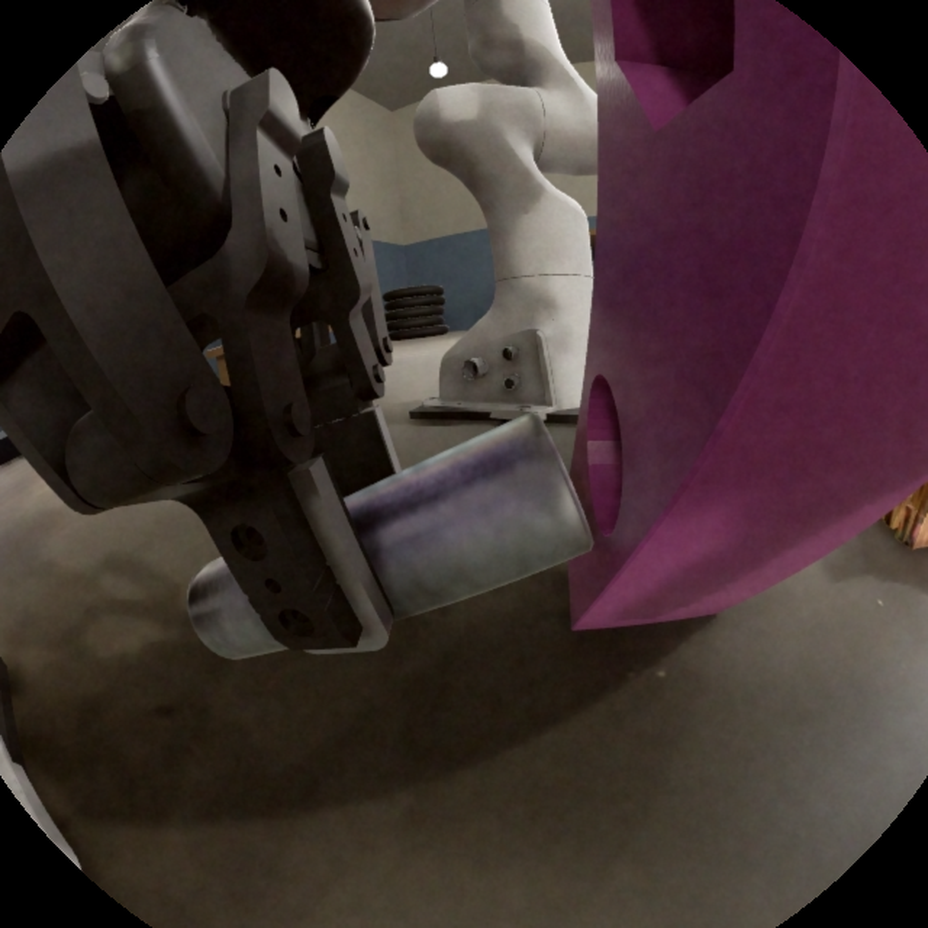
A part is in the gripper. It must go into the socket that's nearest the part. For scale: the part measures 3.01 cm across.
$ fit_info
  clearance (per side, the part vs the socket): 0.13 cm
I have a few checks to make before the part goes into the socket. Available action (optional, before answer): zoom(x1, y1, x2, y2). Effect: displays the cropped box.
zoom(350, 250, 740, 640)
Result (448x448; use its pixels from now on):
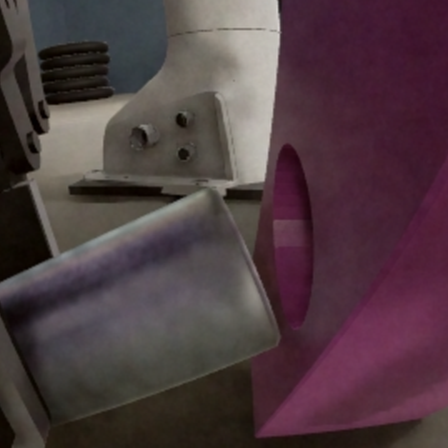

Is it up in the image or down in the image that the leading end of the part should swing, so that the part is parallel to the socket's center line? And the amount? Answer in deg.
20.9° down

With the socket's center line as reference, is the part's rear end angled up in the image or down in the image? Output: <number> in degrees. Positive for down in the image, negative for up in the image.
20.9

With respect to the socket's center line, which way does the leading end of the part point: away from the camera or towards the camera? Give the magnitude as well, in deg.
3.5° towards

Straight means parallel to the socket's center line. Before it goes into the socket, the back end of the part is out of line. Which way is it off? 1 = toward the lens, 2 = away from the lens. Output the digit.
2

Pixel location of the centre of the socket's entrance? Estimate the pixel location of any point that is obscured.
(289, 236)

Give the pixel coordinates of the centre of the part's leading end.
(249, 263)

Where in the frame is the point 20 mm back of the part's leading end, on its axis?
(145, 307)

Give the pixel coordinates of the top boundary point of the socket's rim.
(282, 145)

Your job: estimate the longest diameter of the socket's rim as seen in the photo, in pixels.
186

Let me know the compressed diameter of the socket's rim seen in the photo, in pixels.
40

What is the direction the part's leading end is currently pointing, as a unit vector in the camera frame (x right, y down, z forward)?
[0.90, -0.40, -0.18]

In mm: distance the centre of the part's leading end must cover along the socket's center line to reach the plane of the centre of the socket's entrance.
7.6 mm

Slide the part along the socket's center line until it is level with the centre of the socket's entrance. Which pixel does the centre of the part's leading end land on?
(291, 261)
